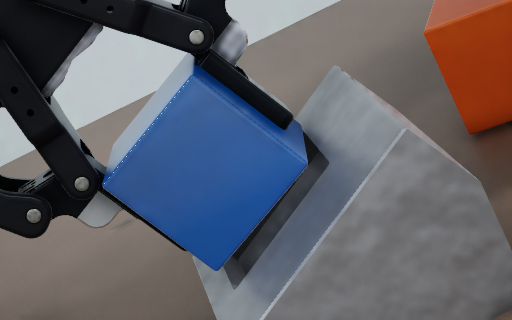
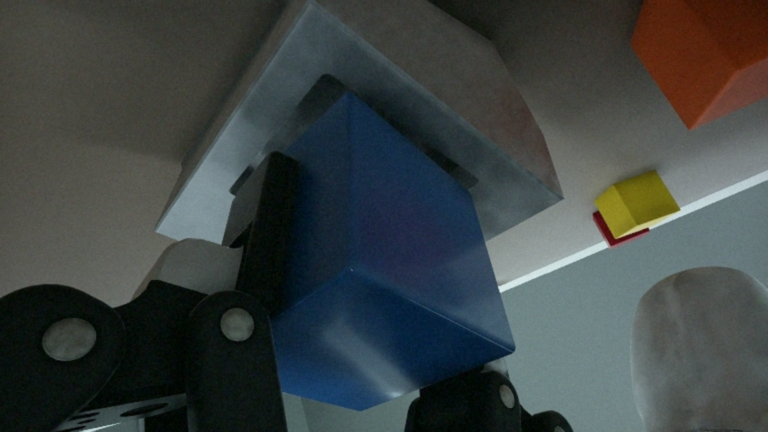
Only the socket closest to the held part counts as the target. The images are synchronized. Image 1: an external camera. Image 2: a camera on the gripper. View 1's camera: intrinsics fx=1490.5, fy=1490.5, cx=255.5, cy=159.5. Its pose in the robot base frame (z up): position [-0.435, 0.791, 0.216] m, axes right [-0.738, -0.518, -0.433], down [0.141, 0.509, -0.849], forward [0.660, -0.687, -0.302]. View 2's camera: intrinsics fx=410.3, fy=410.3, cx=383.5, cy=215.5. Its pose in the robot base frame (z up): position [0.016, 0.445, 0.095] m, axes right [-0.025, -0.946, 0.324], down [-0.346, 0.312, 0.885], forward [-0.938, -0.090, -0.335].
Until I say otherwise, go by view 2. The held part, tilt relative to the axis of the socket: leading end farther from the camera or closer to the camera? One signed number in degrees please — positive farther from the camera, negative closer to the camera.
3

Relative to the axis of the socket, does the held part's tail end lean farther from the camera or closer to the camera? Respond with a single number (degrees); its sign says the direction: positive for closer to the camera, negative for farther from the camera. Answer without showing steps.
3

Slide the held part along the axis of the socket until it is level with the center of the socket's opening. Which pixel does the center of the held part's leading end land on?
(354, 186)

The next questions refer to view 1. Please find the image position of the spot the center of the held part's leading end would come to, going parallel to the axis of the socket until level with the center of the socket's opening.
(269, 202)

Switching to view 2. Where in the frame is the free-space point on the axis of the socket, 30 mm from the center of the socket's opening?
(341, 275)

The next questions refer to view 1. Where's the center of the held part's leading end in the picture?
(261, 197)

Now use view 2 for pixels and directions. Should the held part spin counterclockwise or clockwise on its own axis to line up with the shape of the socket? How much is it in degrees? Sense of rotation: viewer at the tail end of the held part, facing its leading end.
7° counterclockwise

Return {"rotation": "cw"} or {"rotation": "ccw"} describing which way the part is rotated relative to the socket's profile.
{"rotation": "cw"}

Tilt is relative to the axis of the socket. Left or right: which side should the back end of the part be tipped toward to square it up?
Left

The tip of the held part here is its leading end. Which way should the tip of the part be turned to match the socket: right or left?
Right

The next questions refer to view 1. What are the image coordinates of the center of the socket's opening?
(268, 205)

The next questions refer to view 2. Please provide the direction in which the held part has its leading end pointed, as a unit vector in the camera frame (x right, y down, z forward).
[-0.07, -0.74, 0.66]

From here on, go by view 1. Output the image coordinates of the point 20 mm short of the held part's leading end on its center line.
(216, 162)

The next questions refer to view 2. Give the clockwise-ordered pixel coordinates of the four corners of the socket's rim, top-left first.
(325, 70), (481, 180), (366, 257), (227, 192)

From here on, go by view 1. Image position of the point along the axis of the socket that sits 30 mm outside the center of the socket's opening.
(199, 157)

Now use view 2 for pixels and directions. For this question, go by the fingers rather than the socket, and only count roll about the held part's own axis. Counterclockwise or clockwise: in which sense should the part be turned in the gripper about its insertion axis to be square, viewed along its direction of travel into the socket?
Counterclockwise

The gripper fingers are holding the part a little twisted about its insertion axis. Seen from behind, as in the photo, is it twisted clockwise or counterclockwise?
Clockwise

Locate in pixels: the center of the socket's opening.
(350, 186)

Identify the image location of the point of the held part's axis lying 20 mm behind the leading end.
(355, 250)

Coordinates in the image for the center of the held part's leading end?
(353, 195)

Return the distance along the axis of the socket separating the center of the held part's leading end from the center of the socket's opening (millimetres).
3

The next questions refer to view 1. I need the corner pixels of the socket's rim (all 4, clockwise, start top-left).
(299, 125), (330, 163), (234, 291), (212, 242)

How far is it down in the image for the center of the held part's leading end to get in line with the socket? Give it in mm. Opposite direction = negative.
1

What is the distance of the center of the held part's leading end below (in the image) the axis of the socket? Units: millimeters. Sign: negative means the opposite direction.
-1
